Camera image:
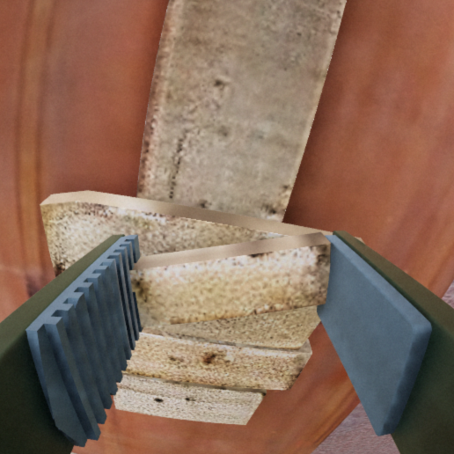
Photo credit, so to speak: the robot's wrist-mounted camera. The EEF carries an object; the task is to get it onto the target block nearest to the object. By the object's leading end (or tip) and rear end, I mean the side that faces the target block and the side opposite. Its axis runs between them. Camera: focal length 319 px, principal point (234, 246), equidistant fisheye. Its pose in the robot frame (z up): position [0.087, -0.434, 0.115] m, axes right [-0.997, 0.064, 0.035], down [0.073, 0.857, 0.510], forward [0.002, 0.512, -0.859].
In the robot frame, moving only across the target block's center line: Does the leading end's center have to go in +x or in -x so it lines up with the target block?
+x

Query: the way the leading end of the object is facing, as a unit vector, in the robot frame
[0.01, 0.17, -0.98]

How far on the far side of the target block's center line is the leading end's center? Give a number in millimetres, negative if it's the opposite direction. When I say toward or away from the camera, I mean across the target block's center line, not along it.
-15.1

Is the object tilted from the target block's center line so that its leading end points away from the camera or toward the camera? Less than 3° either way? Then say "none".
Away

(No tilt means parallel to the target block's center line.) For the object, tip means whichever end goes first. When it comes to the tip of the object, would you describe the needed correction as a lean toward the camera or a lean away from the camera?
Toward

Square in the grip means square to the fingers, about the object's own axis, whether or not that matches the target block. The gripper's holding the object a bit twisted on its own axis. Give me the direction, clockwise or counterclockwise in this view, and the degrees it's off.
Counterclockwise, 7°

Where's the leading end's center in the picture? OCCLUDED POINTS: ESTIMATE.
(229, 273)

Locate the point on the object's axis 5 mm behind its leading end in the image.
(230, 282)

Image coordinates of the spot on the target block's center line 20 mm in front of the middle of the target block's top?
(189, 328)

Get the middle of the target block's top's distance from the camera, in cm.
10.4 cm

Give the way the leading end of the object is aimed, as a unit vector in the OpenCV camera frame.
[-0.03, -0.35, 0.93]

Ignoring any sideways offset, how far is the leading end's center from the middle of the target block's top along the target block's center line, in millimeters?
14.0 mm

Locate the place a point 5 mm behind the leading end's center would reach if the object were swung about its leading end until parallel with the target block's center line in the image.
(230, 285)

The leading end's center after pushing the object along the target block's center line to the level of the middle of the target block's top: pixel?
(228, 246)
